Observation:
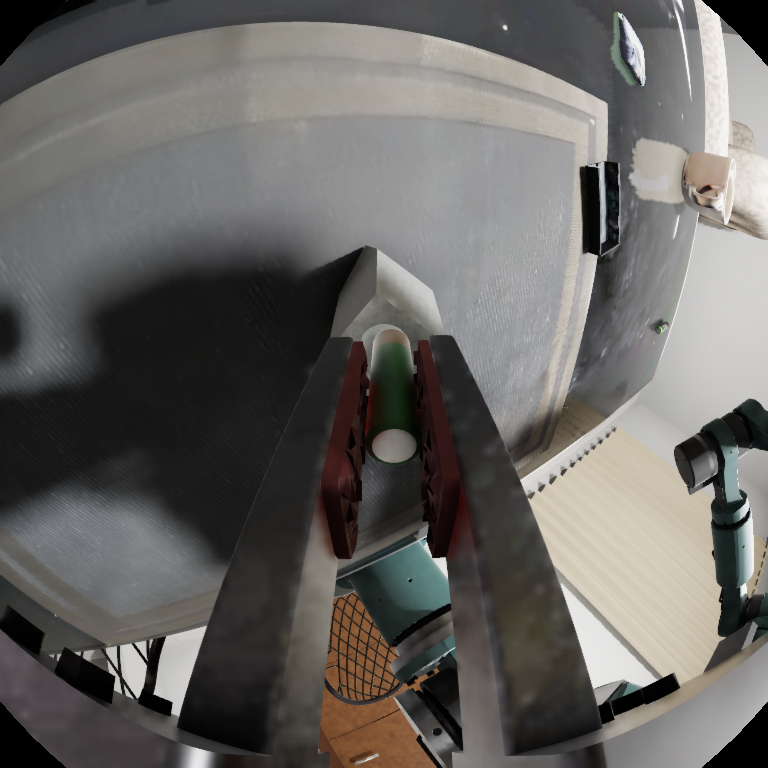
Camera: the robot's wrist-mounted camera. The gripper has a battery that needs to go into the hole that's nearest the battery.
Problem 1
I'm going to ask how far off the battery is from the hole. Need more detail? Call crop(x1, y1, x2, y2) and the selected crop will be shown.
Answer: crop(250, 260, 490, 500)
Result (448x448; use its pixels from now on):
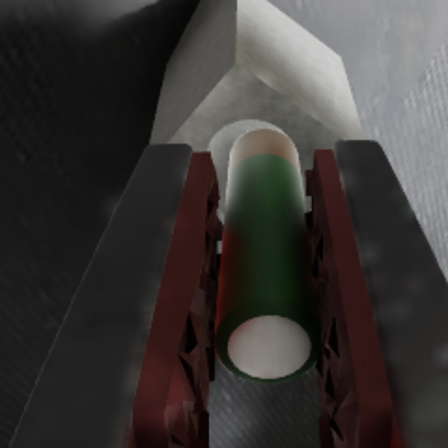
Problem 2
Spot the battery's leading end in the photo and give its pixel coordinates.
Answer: [263, 155]
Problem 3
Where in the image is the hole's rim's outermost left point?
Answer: [206, 158]
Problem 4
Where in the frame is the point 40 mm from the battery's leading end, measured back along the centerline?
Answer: [268, 319]
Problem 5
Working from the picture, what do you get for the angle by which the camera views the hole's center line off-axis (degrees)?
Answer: 34°
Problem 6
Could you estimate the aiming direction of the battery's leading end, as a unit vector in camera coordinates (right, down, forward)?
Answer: [0.01, -0.50, 0.86]
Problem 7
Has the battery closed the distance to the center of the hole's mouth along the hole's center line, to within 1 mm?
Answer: no
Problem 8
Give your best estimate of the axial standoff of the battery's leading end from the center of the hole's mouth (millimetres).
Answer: 5.2 mm
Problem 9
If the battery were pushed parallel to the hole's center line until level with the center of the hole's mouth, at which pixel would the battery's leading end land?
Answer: [262, 137]
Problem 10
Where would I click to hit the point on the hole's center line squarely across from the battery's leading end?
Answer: [250, 176]
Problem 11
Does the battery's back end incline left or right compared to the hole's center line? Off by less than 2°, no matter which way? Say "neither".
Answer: neither
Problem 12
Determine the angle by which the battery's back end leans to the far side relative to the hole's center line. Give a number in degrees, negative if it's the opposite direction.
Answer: -11
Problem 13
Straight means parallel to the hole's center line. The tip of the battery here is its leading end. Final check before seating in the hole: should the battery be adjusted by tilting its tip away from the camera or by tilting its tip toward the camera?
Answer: It should be adjusted by tilting its tip 11° toward the camera.
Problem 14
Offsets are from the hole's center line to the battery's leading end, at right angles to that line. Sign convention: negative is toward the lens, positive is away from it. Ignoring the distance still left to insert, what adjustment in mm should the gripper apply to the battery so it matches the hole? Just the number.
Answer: 3.8
